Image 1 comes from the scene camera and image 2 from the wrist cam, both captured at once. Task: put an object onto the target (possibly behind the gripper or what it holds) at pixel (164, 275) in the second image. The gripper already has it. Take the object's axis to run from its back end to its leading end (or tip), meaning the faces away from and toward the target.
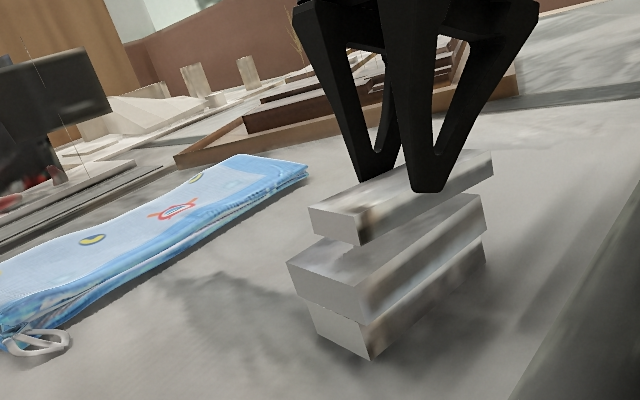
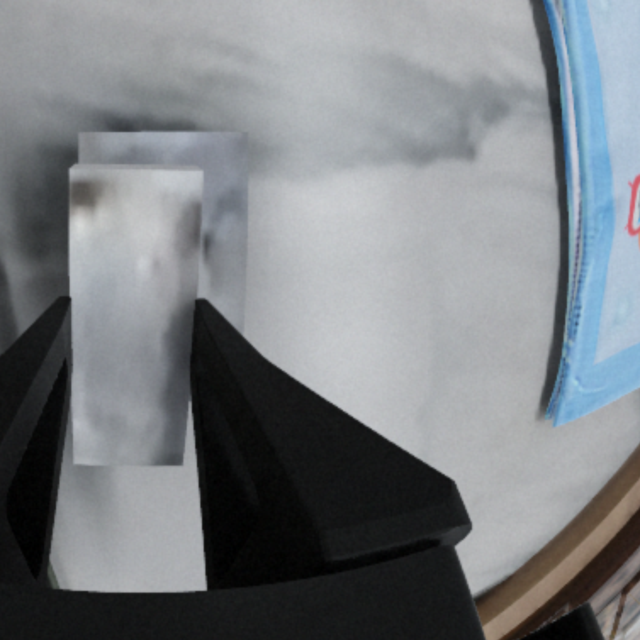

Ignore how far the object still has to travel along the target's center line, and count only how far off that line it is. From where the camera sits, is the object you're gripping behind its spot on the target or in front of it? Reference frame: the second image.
Behind
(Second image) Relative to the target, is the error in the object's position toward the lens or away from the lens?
Away from the lens
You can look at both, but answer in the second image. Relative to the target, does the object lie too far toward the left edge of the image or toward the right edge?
It lies too far toward the left edge.
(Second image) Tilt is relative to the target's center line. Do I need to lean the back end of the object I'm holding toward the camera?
Yes.
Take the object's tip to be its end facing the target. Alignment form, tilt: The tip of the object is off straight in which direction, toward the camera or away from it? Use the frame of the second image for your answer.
The tip is off straight by 5° toward the camera.
